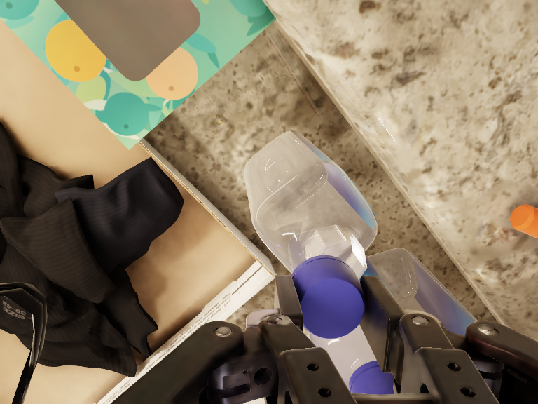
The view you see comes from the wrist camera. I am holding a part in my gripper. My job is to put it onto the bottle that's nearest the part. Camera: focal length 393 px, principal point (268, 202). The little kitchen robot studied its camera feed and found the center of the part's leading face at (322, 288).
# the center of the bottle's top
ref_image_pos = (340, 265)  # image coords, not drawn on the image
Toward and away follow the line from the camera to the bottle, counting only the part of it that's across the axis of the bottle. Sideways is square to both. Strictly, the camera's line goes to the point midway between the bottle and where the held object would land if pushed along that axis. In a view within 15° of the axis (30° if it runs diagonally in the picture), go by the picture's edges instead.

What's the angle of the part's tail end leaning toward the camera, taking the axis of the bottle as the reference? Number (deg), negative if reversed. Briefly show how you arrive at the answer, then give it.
Leading end at (322, 288)
20 mm back along its center line: (331, 307)
If it were straight, that would be at (334, 314)
The difference has a component of 7.4 px toward the camera
At about 2.11 px/mm, that's 7.4 / 2.11 = 3.5 mm
Its tail end leans asin(3.5 / 20) = 10° that way, so its leading end points away from the camera
Answer: +10

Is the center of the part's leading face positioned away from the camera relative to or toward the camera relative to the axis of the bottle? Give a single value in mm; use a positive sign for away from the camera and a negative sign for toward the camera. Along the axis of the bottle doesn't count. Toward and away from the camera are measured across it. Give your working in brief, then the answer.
Leading end at (322, 288), bottle at (340, 265)
Gap along the axis ≈ 5.5 mm
Pushed straight on, it lands at (319, 282)
Its miss has a component of 6.0 px away from the camera
Scale that way ≈ 1.9 px/mm
Offset = 6.0 / 1.9 = 3.2 mm
Answer: +3.2

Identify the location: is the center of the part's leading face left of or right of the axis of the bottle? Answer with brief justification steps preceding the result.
Leading end at (322, 288), bottle at (340, 265)
Gap along the axis ≈ 5.5 mm
Pushed straight on, it lands at (319, 282)
Its miss has a component of 25.6 px left
Scale that way ≈ 2.19 px/mm
Offset = 25.6 / 2.19 = 11.7 mm
Answer: left
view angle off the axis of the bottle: 32°
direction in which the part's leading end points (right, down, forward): [-0.04, -0.16, 0.99]
